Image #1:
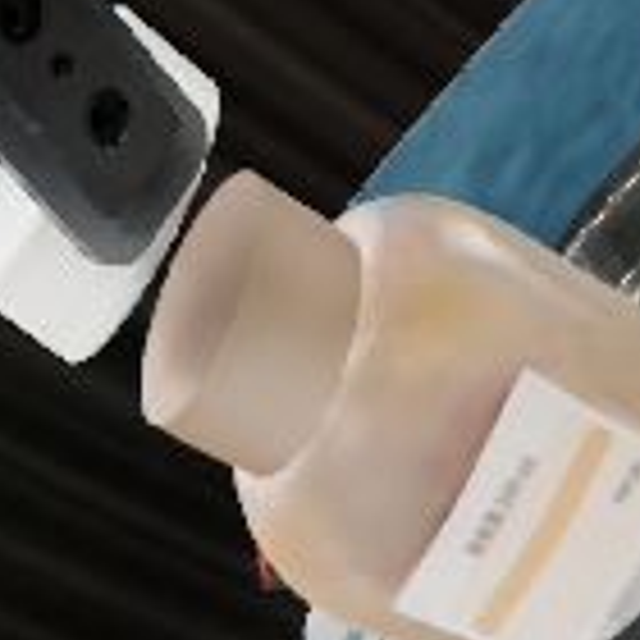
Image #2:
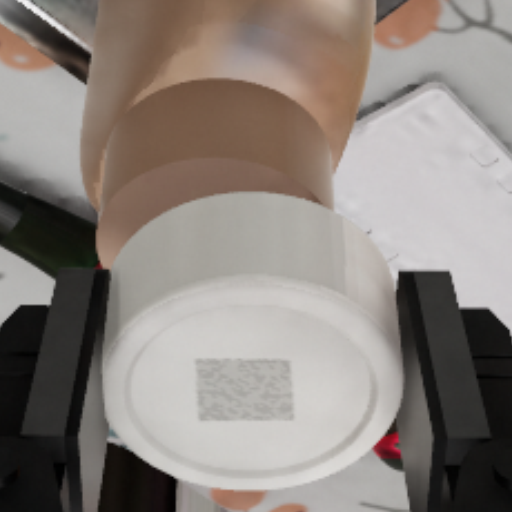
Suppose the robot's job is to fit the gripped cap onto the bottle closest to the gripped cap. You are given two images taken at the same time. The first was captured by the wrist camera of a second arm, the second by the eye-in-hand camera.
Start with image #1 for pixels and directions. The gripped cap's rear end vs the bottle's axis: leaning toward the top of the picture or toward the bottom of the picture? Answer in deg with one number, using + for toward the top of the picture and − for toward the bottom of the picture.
5
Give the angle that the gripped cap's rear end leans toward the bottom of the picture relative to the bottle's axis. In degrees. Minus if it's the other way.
-5
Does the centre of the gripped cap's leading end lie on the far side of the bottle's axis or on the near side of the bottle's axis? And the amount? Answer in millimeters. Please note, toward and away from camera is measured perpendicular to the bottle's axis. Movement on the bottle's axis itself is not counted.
4.7 mm to the near side
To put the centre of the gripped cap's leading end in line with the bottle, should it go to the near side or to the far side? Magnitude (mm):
4.7 mm to the far side
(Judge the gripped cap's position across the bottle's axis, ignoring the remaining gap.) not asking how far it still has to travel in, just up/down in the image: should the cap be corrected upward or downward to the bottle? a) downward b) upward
a
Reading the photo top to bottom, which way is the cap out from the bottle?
Toward the top
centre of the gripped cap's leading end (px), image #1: (136, 219)
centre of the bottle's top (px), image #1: (197, 295)
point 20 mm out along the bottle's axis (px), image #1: (84, 224)
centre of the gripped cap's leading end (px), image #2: (250, 302)
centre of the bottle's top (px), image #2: (216, 247)
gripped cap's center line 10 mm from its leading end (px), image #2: (250, 352)
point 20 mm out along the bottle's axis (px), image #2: (213, 349)
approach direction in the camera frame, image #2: [0.01, -0.66, 0.75]
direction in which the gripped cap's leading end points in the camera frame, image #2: [0.00, -0.60, 0.80]
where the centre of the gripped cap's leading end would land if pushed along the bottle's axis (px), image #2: (250, 230)
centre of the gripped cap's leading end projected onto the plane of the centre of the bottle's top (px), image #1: (218, 270)
